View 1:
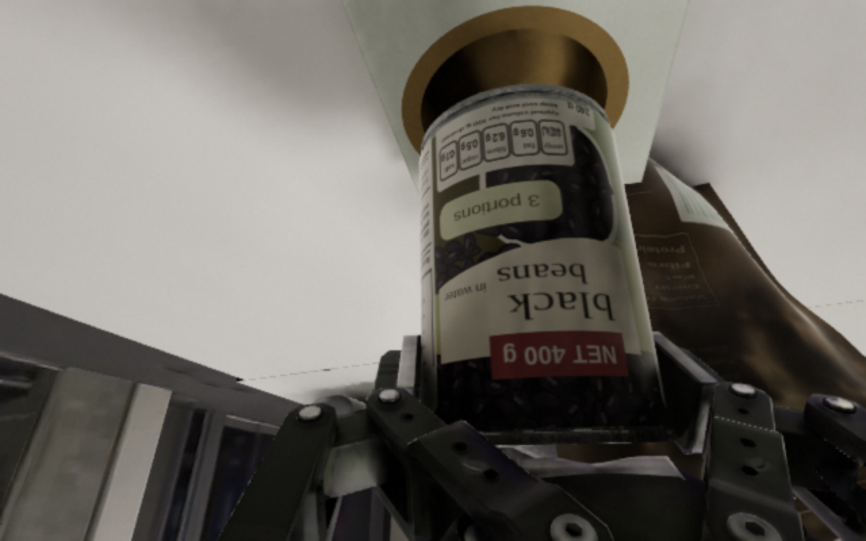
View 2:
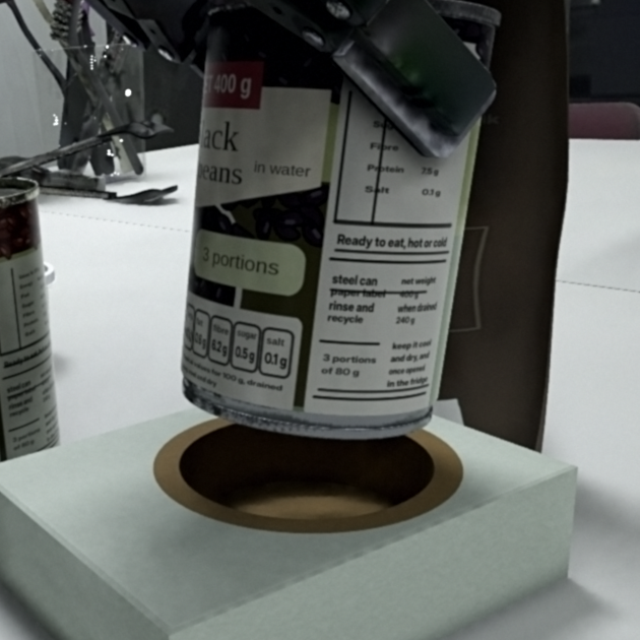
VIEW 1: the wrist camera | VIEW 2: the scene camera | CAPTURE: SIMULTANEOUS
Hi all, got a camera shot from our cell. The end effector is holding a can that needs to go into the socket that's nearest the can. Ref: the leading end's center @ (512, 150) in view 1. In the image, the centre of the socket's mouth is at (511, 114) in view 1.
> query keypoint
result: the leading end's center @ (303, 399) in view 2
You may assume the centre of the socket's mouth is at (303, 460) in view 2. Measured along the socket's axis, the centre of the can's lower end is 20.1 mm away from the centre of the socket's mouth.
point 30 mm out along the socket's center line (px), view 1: (517, 170)
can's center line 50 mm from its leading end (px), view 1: (524, 270)
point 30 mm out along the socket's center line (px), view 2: (302, 366)
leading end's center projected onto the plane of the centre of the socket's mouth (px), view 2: (304, 462)
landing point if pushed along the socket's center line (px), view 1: (508, 113)

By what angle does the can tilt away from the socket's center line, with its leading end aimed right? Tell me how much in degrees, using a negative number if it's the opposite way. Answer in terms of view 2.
-7

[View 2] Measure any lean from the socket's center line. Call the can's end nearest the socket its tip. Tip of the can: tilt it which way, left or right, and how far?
7° to the right

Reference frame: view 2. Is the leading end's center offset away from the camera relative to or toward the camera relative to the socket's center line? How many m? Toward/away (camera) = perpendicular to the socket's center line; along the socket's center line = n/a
toward, 0.0012 m

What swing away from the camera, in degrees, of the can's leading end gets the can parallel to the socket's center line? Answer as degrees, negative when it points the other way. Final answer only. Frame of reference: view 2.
5

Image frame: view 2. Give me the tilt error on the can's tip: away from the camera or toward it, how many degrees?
Toward the camera, 5°

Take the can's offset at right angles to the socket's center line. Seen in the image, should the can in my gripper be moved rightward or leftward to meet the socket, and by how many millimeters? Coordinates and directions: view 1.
Rightward, 1.1 mm

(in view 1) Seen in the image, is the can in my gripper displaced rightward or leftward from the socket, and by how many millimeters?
Leftward, 1.1 mm
